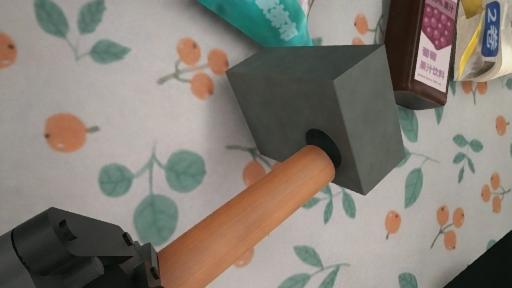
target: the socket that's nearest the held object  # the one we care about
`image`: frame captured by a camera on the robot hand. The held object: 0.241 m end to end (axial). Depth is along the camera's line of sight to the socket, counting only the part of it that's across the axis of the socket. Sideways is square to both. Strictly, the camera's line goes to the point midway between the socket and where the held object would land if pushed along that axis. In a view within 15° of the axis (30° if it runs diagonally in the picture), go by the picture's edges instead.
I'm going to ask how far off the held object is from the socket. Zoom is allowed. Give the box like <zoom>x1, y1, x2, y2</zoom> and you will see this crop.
<zoom>220, 118, 390, 288</zoom>
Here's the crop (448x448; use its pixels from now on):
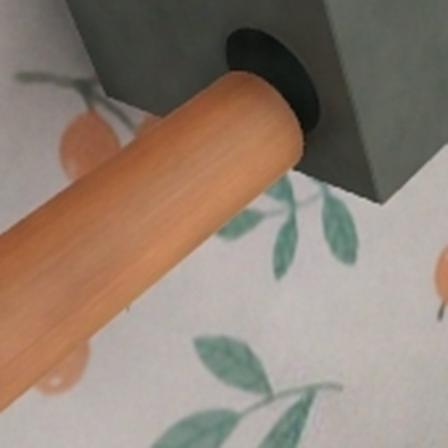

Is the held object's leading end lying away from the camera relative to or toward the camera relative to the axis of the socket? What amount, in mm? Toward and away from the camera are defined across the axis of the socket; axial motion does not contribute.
8.7 mm away

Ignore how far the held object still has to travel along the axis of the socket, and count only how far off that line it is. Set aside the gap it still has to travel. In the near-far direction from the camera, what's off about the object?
It's too far from the camera.

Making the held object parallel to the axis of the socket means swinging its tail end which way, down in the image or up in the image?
down

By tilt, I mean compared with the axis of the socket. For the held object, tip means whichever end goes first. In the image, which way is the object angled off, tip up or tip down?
Tip down
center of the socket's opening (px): (271, 81)
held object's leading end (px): (262, 117)
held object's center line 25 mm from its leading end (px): (185, 177)
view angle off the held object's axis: 59°
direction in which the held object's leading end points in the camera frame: [0.76, -0.50, 0.42]
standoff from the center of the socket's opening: 2.8 mm
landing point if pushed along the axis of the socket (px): (270, 111)
